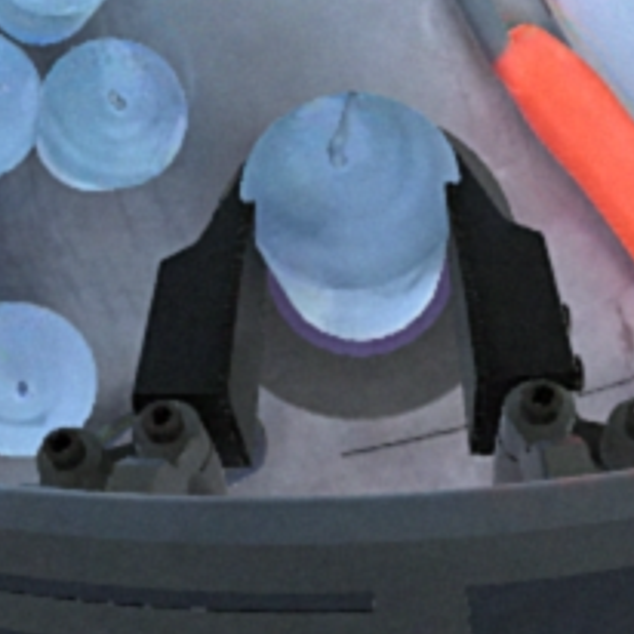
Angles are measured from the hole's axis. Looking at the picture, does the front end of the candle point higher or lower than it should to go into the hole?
lower
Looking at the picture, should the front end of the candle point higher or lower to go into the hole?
higher
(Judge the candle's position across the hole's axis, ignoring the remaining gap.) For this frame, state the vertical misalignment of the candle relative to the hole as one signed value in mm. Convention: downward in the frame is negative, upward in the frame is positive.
-2.6 mm
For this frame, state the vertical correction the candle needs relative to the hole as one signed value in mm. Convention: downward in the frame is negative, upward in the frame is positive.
+2.6 mm
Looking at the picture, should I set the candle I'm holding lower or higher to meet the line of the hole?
higher
